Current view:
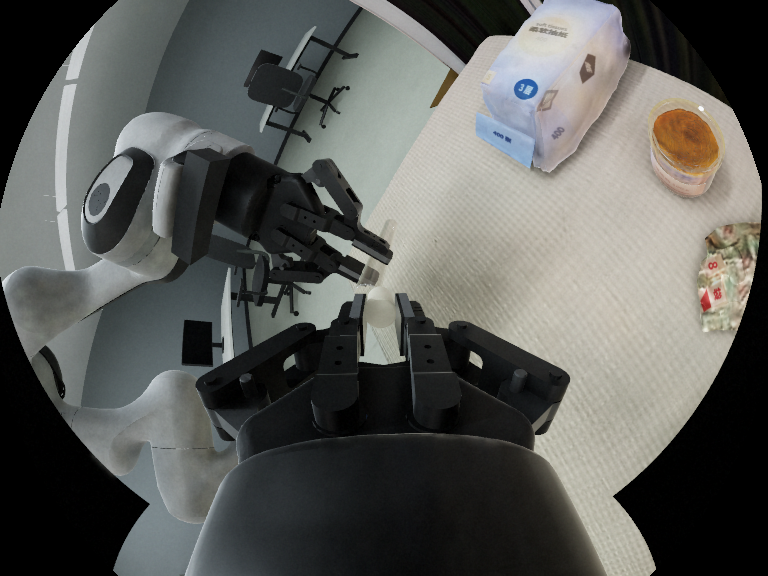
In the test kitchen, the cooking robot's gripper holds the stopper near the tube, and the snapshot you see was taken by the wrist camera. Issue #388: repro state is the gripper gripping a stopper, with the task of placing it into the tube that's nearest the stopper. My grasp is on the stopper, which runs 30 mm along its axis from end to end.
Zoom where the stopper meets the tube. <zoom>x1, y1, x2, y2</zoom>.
<zoom>340, 260, 440, 360</zoom>
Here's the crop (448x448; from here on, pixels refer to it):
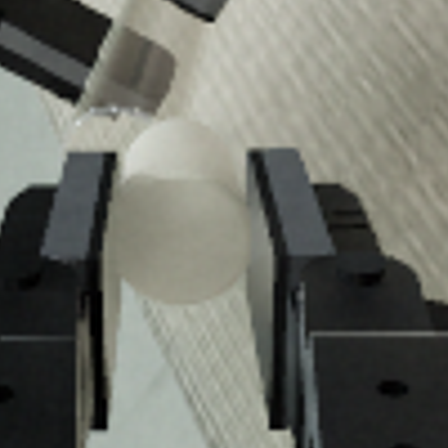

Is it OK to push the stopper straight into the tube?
Not yet. Swing the stopper's tail end 5° left and 14° farther from the camera, pivoting on its leading end. Shift the stopper 9.6 mm left and 11.0 mm farther from the camera. Then push it straight in.

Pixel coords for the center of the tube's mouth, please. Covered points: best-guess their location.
[118, 161]

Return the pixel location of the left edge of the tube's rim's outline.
[67, 145]

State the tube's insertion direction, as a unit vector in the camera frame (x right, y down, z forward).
[0.12, -0.48, 0.87]

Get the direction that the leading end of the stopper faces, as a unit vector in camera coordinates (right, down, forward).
[-0.03, -0.30, 0.95]

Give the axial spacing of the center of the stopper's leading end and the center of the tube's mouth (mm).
13.7 mm

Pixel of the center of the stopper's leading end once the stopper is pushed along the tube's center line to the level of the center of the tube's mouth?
[189, 123]

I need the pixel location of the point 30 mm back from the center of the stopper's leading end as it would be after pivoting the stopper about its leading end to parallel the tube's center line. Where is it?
[148, 282]

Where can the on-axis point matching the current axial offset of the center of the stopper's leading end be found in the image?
[102, 205]
